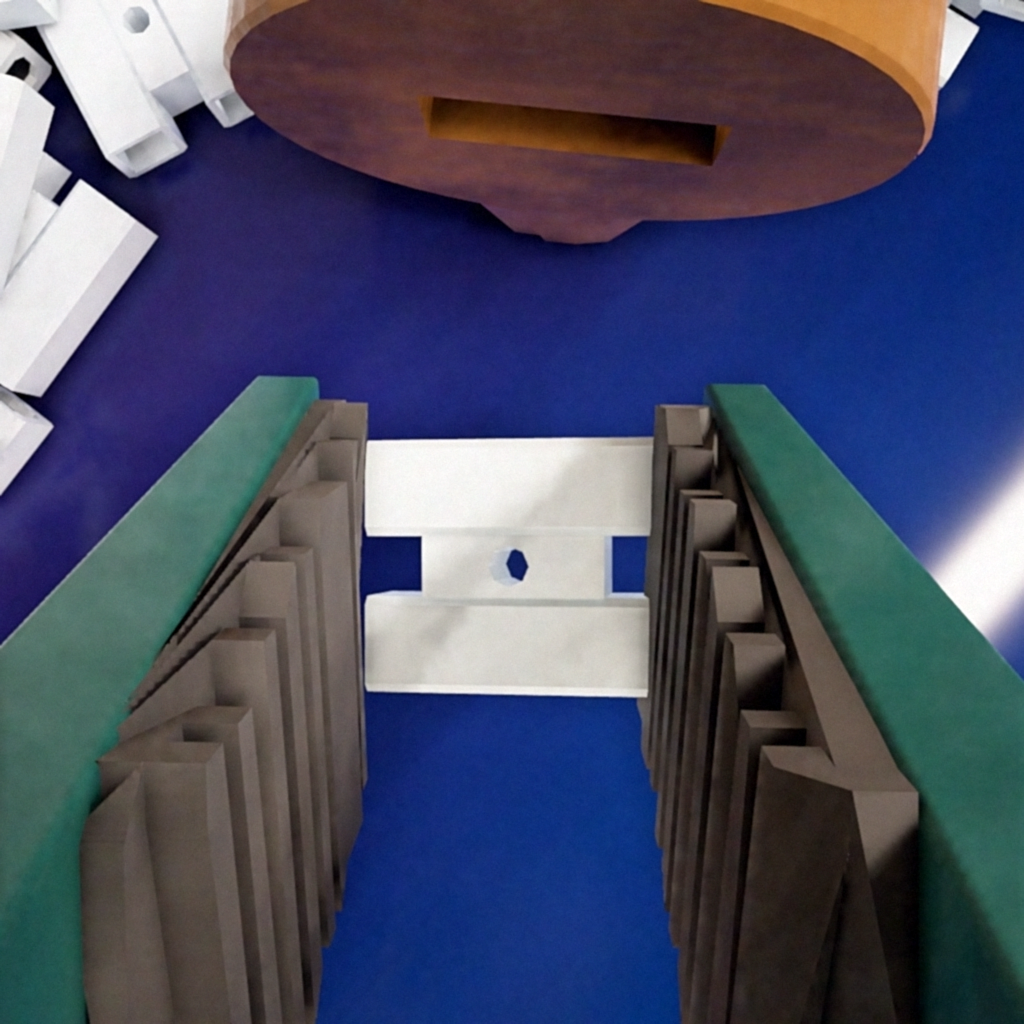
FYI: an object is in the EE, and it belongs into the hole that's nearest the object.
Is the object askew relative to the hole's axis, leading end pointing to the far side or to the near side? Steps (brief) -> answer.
If it were straight, the object would be seen about 87° from end-on
It's seen about 86° from end-on
Its rear end leans 87 - 86 = 1° to the near side, so its leading end points to the far side
Final answer: far side
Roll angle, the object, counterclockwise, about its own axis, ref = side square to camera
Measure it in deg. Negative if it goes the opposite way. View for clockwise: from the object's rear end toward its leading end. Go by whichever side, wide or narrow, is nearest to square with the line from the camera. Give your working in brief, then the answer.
Across its leading end, its midline runs from [380, 444] to [658, 441]
Square to the camera, that would run from [376, 443] to [657, 442]
So it's rolled about 9° counterclockwise
Final answer: 9
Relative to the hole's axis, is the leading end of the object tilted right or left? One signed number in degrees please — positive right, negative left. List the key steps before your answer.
Leading end at [516, 442]
10 mm back along its center line: [516, 583]
If it were straight, that would be at [501, 582]
The difference has a component of 15.1 px right
At about 14.04 px/mm, that's 15.1 / 14.04 = 1.1 mm
Its rear end leans asin(1.1 / 10) = 6° that way, so its leading end points left
Final answer: -6
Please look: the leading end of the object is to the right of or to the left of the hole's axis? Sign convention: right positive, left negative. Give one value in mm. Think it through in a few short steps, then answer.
Leading end at [516, 442], hole at [571, 132]
Gap along the axis ≈ 22.3 mm
Pushed straight in, it lands at [550, 130]
Its miss has a component of 21.8 px left
Scale that way ≈ 14.07 px/mm
Offset = 21.8 / 14.07 = 1.5 mm
Final answer: -1.5
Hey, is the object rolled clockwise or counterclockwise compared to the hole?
counterclockwise
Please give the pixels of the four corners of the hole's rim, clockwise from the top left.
[416, 94], [732, 126], [711, 166], [428, 137]
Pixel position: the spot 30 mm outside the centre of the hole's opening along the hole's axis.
[526, 552]
